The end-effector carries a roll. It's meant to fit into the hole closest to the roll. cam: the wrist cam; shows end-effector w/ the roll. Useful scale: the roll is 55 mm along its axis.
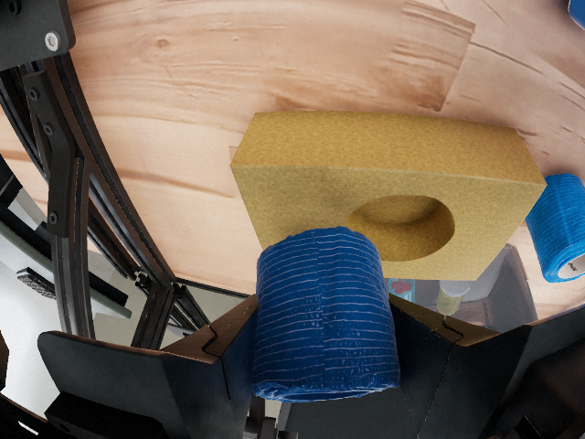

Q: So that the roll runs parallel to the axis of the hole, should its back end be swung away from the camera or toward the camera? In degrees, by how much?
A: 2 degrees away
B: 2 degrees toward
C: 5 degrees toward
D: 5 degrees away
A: A
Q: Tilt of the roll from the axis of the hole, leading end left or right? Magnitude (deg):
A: 11 degrees left
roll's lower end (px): (317, 259)
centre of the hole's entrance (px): (399, 233)
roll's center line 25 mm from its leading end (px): (321, 316)
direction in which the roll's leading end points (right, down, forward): [-0.01, -0.76, 0.65]
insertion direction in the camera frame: [0.17, -0.79, 0.59]
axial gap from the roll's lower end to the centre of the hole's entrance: 16.8 mm
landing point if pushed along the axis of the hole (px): (322, 226)
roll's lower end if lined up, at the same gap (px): (400, 266)
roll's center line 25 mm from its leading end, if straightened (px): (309, 317)
